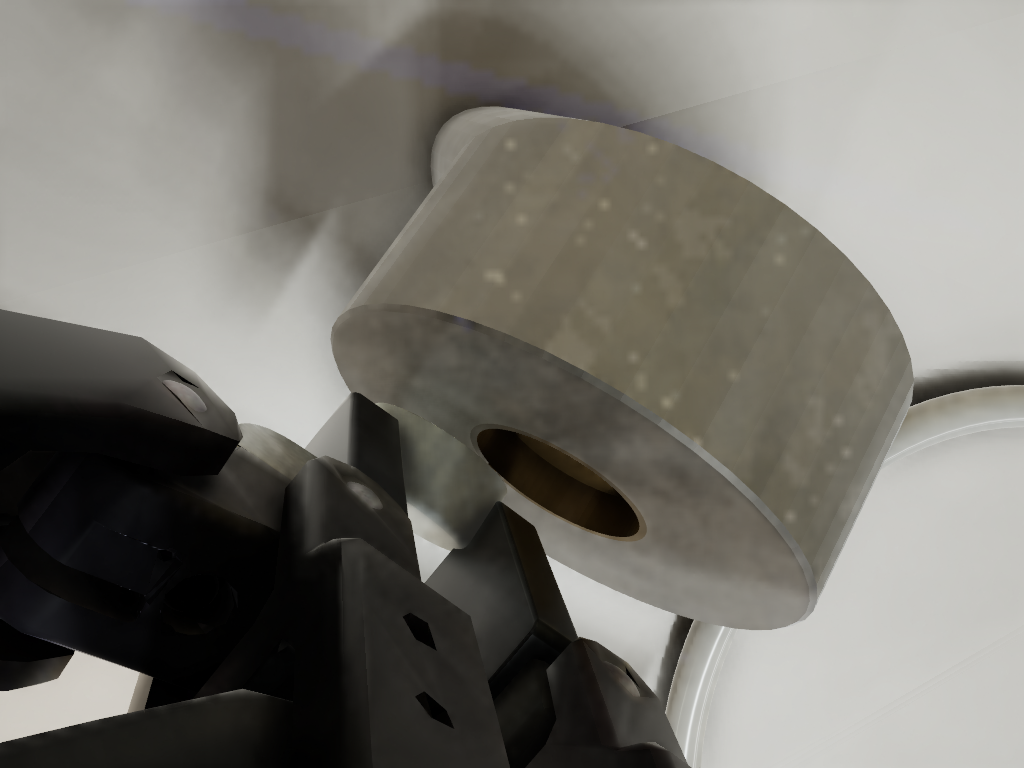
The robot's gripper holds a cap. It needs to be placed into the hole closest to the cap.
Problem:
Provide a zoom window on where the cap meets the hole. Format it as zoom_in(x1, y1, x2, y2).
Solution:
zoom_in(150, 188, 730, 768)
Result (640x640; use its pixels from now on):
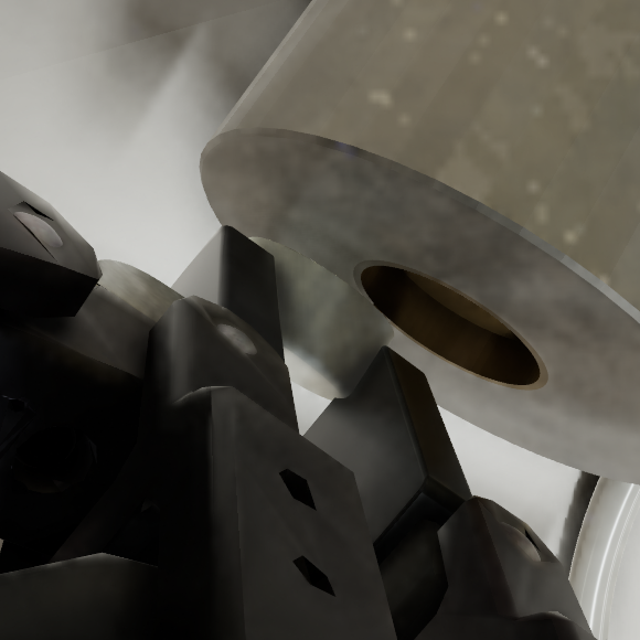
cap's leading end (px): (320, 288)
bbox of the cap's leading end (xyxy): [246, 236, 394, 339]
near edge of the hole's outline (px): (471, 301)
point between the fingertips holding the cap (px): (272, 365)
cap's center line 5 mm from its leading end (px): (297, 322)
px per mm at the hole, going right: 8.3
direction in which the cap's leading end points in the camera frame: [0.53, -0.80, 0.30]
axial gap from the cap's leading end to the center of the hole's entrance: 3.0 mm
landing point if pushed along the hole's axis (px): (332, 269)
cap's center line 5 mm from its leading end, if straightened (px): (298, 321)

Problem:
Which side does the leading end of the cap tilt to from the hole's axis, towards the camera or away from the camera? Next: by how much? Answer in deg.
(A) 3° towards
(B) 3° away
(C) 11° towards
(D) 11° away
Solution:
A

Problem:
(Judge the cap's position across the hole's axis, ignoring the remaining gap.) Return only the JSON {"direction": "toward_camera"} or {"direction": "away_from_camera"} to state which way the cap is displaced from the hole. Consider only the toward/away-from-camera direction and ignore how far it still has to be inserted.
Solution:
{"direction": "away_from_camera"}

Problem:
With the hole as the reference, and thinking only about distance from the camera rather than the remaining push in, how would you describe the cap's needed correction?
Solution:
Closer to the camera
